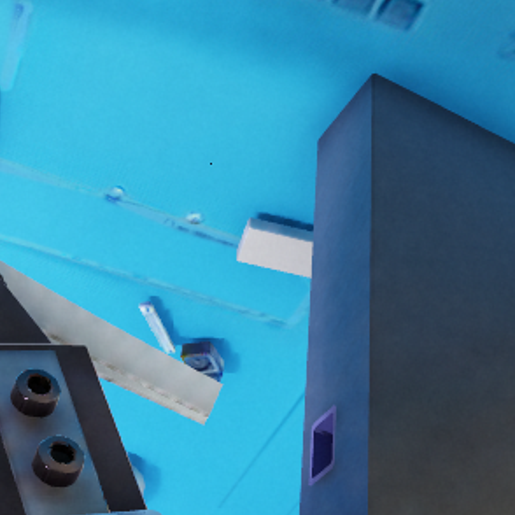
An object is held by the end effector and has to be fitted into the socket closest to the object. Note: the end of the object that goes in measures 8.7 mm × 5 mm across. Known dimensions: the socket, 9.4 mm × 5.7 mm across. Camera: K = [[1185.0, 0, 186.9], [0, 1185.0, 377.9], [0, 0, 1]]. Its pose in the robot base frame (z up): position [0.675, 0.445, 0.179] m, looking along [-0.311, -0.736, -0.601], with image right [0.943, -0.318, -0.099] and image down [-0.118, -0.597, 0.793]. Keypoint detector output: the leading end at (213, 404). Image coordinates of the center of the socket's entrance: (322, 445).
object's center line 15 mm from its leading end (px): (121, 358)
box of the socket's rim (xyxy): [311, 411, 333, 479]
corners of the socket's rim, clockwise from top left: (313, 428), (333, 411), (332, 462), (311, 479)
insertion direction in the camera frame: [0.89, 0.34, 0.31]
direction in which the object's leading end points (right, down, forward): [0.89, 0.45, 0.02]
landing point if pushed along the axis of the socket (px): (322, 446)

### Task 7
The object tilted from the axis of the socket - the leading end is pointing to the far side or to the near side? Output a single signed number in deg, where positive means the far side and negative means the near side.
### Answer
-17

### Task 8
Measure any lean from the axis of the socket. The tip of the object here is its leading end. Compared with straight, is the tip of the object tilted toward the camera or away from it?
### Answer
The tip is tilted 17° toward the camera.

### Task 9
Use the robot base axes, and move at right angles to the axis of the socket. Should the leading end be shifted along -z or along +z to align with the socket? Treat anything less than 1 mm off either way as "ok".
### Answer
ok

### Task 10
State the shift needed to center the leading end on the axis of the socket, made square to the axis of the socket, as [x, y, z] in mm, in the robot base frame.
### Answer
[0.0, 0.0, -0.2]

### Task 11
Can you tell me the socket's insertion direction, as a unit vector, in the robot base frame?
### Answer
[0.70, -0.71, 0.00]

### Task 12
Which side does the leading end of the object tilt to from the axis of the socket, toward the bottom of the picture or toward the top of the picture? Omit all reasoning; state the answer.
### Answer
down

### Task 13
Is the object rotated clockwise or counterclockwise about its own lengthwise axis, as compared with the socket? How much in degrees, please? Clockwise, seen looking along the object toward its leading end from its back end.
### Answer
9° counterclockwise
